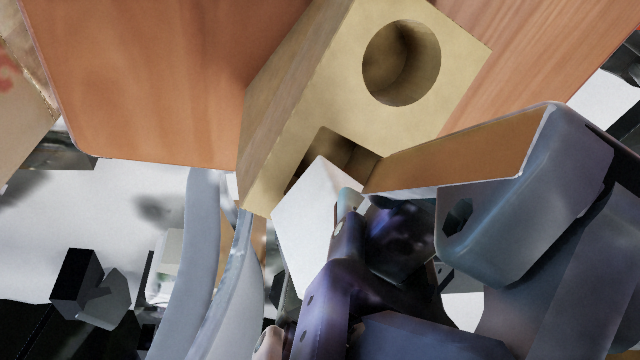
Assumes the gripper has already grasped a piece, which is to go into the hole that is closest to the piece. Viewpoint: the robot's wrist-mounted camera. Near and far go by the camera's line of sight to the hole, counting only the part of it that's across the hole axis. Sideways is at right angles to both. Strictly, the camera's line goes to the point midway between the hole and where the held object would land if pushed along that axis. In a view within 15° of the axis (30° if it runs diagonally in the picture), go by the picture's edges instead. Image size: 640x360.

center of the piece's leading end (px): x=323, y=204
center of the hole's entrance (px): x=335, y=176
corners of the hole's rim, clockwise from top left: x=321, y=124, x=387, y=159, x=347, y=222, x=281, y=194
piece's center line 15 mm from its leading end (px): x=330, y=221
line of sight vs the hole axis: 28 degrees
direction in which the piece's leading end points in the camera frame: [-0.18, -0.42, 0.89]
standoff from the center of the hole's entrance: 9.3 mm
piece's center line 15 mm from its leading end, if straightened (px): x=332, y=220
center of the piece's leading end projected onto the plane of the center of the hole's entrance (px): x=319, y=195

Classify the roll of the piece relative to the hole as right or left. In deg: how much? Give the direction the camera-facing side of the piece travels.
right, 9 degrees

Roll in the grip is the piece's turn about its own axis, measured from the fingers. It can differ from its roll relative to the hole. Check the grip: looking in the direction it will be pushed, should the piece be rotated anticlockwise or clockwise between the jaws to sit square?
It should be rotated anticlockwise between the jaws.

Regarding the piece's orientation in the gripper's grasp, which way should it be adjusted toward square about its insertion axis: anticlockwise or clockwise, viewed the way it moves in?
Anticlockwise

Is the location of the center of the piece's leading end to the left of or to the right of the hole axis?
left

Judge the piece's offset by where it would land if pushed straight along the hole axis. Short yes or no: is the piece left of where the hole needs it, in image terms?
Yes

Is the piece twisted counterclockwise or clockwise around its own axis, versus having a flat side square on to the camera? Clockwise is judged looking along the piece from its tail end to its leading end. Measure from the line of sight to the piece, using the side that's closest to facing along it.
counterclockwise

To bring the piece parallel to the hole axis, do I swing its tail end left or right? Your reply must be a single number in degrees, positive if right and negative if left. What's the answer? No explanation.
3

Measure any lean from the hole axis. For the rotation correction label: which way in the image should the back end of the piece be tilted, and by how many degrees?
Right, 3°

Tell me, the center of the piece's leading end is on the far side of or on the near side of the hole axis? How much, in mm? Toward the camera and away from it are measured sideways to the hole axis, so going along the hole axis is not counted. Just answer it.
far side, 4.4 mm

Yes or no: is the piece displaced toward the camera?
No
